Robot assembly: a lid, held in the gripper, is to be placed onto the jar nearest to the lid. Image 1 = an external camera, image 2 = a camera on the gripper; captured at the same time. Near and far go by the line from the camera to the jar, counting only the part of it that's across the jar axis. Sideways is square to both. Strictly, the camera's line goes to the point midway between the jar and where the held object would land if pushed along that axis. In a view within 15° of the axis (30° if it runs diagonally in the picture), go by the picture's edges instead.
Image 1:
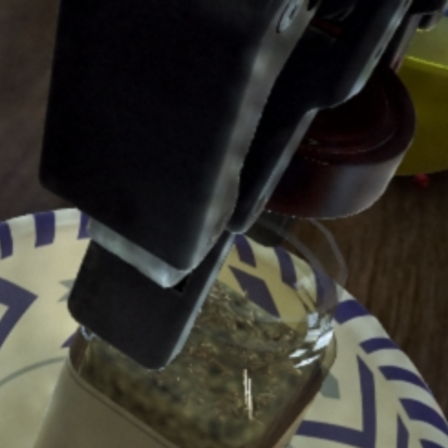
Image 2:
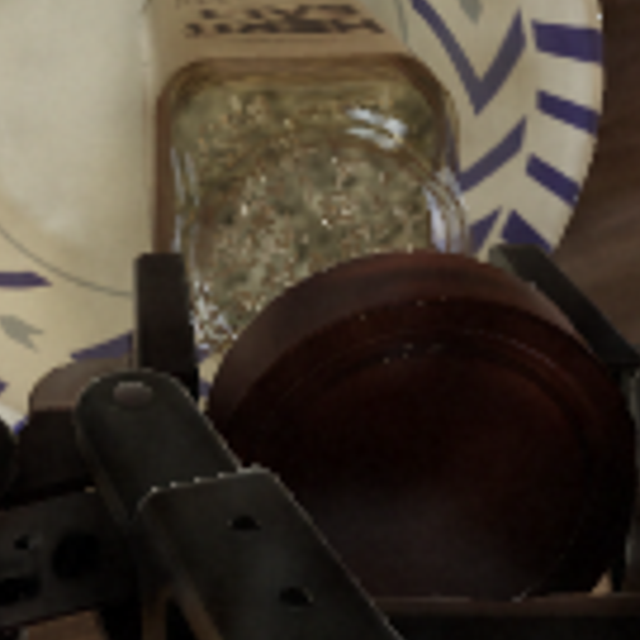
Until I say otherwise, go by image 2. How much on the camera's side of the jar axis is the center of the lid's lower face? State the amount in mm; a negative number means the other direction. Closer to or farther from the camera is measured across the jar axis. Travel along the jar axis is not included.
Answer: -5.9

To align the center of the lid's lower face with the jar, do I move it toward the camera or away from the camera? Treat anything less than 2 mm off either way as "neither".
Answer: Toward
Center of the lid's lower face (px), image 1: (271, 134)
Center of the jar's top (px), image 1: (253, 248)
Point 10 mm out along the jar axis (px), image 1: (272, 209)
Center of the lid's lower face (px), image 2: (396, 431)
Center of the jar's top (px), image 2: (336, 287)
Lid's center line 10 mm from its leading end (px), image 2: (419, 483)
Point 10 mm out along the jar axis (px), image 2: (352, 322)
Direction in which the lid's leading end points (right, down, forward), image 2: [0.03, -0.32, 0.95]
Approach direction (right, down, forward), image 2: [0.02, -0.33, 0.95]
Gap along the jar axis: 25.4 mm
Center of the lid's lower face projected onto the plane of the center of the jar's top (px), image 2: (349, 326)
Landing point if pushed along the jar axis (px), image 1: (223, 237)
